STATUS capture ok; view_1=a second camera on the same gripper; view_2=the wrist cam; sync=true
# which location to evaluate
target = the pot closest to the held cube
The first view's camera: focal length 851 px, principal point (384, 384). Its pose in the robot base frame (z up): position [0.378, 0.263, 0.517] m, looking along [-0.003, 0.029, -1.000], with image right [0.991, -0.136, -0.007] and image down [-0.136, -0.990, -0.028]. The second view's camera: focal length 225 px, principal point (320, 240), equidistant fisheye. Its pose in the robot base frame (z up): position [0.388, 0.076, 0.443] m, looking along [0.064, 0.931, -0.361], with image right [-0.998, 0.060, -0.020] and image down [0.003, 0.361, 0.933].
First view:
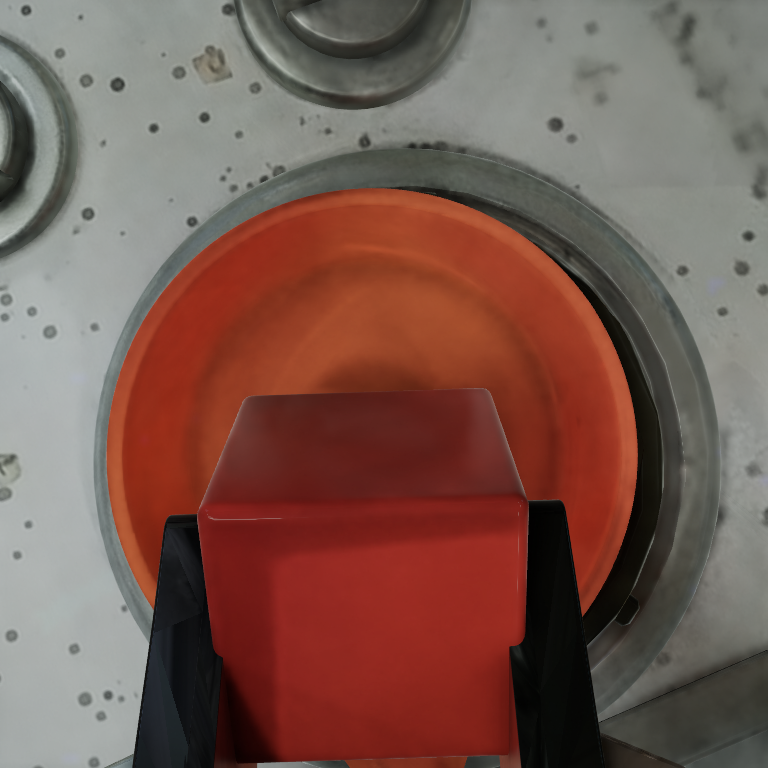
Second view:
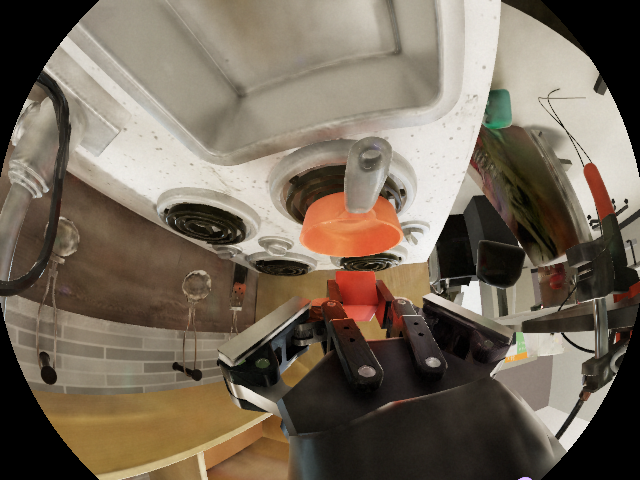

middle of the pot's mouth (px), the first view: (370, 454)
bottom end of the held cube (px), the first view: (371, 497)
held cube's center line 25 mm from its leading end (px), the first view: (369, 617)
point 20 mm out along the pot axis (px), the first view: (366, 462)
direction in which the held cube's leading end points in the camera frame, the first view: [-0.01, -0.35, 0.94]
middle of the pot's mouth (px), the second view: (351, 241)
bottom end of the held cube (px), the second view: (352, 281)
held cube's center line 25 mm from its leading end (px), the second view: (355, 309)
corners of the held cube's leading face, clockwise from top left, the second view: (335, 270), (374, 270), (366, 290), (332, 290)
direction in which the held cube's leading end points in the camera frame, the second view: [0.00, -0.73, 0.68]
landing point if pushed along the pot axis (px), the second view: (351, 240)
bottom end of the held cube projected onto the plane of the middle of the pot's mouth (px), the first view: (375, 475)
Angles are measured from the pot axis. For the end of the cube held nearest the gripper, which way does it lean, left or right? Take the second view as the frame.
right
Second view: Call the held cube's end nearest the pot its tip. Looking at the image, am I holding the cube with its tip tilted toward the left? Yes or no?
Yes
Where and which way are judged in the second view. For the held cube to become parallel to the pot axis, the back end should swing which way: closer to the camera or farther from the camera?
farther
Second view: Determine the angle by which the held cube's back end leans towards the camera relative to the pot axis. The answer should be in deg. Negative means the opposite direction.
22
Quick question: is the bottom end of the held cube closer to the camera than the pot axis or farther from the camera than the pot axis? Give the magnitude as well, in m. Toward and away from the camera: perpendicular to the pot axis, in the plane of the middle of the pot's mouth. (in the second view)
closer, 0.004 m
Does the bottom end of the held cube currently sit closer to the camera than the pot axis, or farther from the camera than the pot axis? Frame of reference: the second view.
closer
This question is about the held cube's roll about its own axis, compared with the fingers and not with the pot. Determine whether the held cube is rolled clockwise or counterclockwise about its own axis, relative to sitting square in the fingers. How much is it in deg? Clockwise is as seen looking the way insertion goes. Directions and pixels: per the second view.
clockwise, 1°
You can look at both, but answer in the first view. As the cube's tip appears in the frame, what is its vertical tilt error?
Tip tilted up
